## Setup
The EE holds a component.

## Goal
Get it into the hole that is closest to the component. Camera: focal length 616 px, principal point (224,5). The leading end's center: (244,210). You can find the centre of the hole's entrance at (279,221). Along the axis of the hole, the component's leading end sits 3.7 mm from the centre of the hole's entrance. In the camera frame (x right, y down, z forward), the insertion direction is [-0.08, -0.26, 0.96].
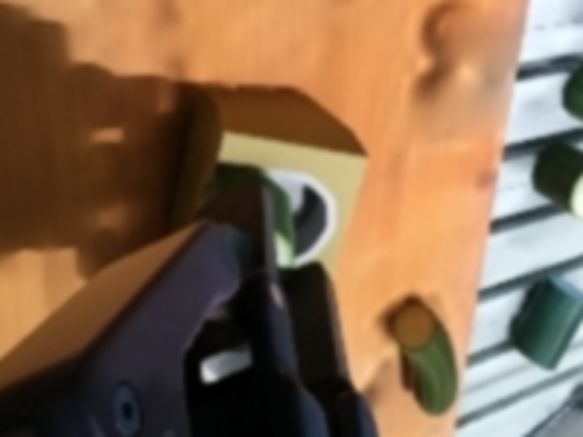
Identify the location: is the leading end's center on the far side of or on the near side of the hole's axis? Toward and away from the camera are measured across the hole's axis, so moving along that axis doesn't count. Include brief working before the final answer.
Leading end at (244,210), hole at (279,221)
Gap along the axis ≈ 3.7 mm
Pushed straight in, it lands at (242,204)
Its miss has a component of 25.1 px to the near side
Scale that way ≈ 2.62 px/mm
Offset = 25.1 / 2.62 = 9.6 mm
So: near side

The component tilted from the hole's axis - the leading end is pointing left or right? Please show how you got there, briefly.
Leading end at (244,210)
10 mm back along its center line: (243,231)
If it were straight, that would be at (247,229)
The difference has a component of 5.0 px left
At about 3.24 px/mm, that's 5.0 / 3.24 = 1.5 mm
Its back end leans asin(1.5 / 10) = 9° that way, so its leading end points right
So: right

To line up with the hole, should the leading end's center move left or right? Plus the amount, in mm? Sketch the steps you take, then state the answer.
Leading end at (244,210), hole at (279,221)
Gap along the axis ≈ 3.7 mm
Pushed straight in, it lands at (242,204)
Its miss has a component of 31.5 px left
Scale that way ≈ 3.01 px/mm
Offset = 31.5 / 3.01 = 10.5 mm
So: 10.5 mm right
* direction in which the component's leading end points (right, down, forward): [0.06, -0.32, 0.94]
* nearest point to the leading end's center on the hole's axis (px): (281,227)
